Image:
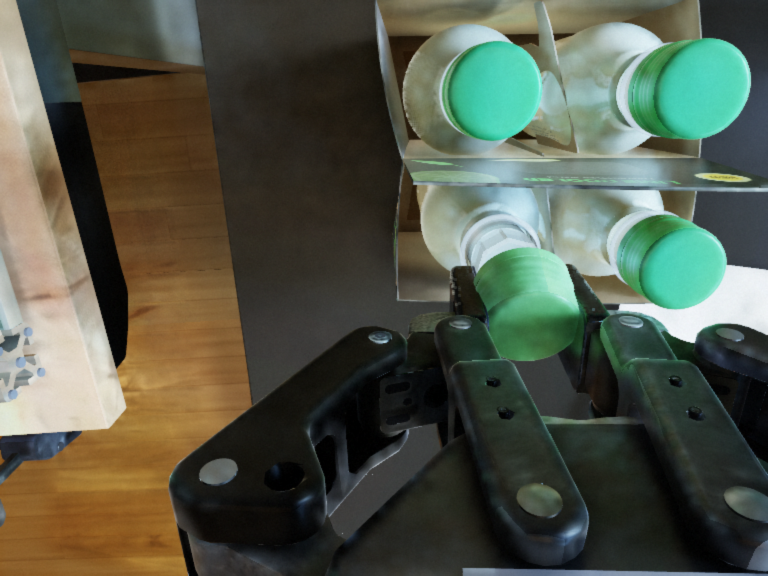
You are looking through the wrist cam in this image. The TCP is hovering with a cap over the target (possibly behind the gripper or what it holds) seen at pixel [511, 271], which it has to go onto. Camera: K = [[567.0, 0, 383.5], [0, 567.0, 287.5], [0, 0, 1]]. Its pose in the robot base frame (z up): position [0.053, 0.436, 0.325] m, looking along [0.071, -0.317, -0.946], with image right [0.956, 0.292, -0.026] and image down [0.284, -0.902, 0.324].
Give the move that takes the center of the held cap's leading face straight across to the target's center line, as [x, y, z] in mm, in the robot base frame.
[0.2, -0.5, 0.0]
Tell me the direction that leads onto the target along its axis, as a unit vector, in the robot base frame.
[0.00, 0.00, -1.00]
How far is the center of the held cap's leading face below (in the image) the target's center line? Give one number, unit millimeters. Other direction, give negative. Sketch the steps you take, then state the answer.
Leading end at [520, 284], target at [511, 271]
Gap along the axis ≈ 13.9 mm
Pushed straight on, it lands at [511, 269]
Its miss has a component of 1.6 px toward the top of the picture
Scale that way ≈ 3.23 px/mm
Offset = 1.6 / 3.23 = 0.5 mm
Answer: -0.5
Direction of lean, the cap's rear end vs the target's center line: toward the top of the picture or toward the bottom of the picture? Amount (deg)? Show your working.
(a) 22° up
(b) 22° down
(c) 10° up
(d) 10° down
Leading end at [520, 284]
10 mm back along its center line: [526, 309]
If it were straight, that would be at [528, 297]
The difference has a component of 13.9 px toward the bottom of the picture
At about 3.64 px/mm, that's 13.9 / 3.64 = 3.8 mm
Its rear end leans asin(3.8 / 10) = 22° that way, so its leading end points toward the top of the picture
Answer: b
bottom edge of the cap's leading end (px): [513, 318]
